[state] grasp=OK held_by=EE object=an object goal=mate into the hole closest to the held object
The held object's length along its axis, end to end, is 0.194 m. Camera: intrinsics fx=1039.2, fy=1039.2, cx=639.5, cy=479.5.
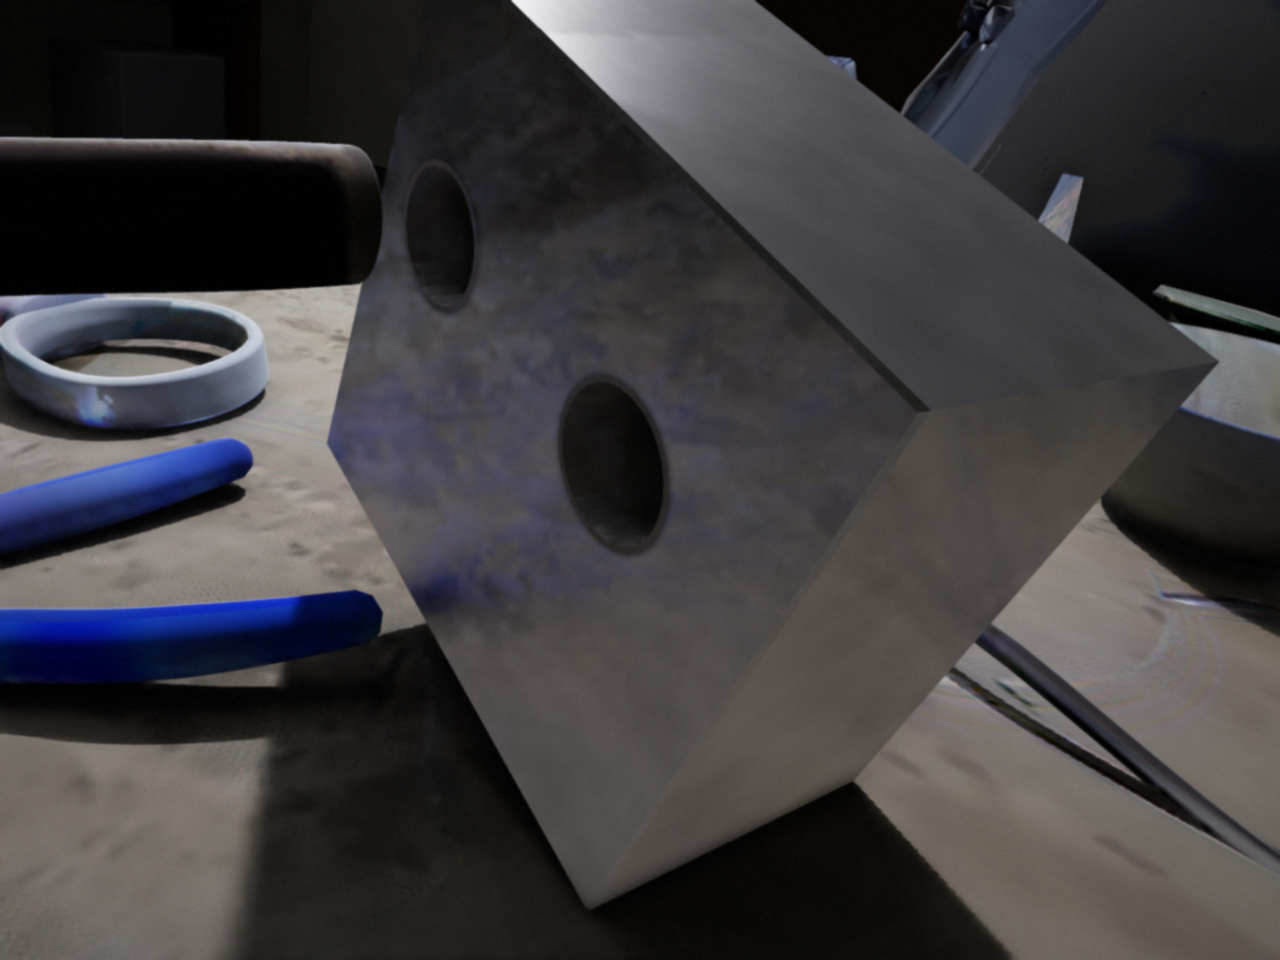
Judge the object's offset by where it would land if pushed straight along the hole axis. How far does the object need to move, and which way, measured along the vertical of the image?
2.8 mm toward the bottom
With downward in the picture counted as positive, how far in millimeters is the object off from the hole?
-2.8 mm
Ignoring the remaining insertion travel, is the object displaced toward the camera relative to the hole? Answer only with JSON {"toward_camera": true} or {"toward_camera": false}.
{"toward_camera": false}
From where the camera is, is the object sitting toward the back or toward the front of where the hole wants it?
back
